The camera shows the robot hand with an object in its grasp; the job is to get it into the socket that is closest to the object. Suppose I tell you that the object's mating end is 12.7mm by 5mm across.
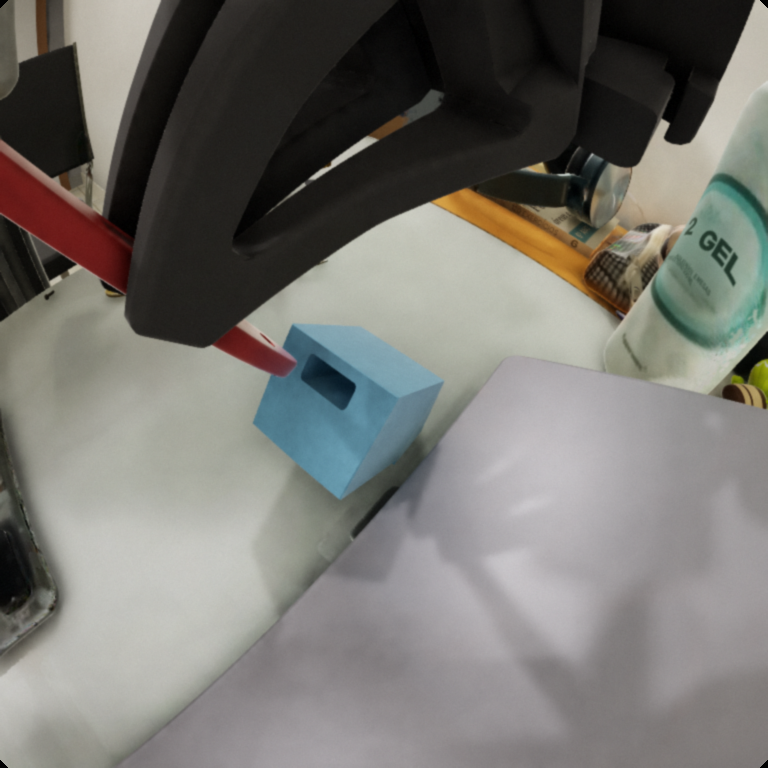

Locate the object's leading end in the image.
(289, 367)
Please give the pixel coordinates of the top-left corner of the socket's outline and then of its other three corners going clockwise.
(310, 351), (357, 385), (344, 412), (299, 378)
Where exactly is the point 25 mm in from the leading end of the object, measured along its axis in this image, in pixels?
(231, 331)
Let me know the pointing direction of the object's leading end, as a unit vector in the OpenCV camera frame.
[0.21, 0.23, 0.95]
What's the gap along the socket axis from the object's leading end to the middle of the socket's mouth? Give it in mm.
5.7 mm
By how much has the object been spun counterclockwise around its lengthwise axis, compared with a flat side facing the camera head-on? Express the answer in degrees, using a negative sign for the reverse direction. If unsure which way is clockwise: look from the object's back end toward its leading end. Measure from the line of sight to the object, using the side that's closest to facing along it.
-13
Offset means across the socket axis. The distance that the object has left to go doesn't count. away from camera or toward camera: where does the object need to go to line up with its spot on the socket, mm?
toward camera, 6.4 mm
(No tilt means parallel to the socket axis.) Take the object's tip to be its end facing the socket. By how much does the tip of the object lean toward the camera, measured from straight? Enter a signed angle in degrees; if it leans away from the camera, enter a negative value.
-16°
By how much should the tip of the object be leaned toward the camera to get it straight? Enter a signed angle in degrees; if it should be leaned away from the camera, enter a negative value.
16°
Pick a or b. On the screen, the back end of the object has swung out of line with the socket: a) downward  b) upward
b
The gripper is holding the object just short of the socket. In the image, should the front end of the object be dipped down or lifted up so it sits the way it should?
up
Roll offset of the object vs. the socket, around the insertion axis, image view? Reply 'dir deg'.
cw 7
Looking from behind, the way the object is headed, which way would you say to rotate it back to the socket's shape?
Counterclockwise.
